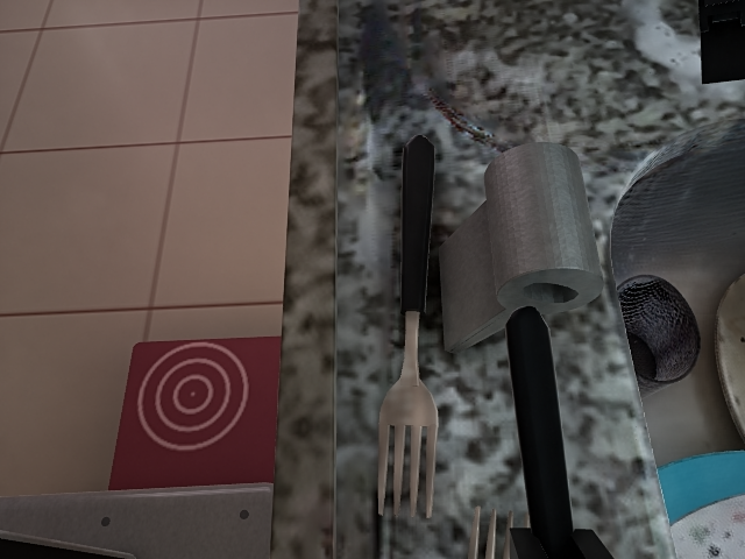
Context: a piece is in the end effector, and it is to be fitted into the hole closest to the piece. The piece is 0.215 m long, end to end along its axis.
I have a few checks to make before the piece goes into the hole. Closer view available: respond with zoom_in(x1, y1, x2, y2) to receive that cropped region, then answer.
zoom_in(390, 160, 680, 450)
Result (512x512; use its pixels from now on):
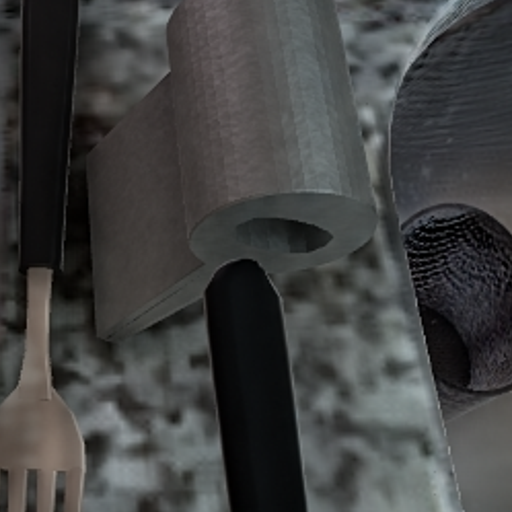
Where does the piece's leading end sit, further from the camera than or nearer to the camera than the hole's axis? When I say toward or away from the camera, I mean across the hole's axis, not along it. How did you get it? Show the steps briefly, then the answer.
Leading end at (238, 267), hole at (282, 235)
Gap along the axis ≈ 7.0 mm
Pushed straight in, it lands at (234, 235)
Its miss has a component of 6.4 px nearer to the camera
Scale that way ≈ 2.19 px/mm
Offset = 6.4 / 2.19 = 2.9 mm
=> nearer
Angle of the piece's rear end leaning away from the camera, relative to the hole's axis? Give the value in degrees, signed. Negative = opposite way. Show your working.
If it were straight, the piece would be seen about 66° from end-on
It's seen about 66° from end-on
Its rear end leans 66 - 66 = 0°
=> 0
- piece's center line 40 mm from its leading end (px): (264, 471)
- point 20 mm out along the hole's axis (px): (296, 330)
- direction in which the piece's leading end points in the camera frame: [0.00, -0.88, 0.47]
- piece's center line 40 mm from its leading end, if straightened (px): (265, 471)
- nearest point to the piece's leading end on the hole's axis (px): (286, 267)
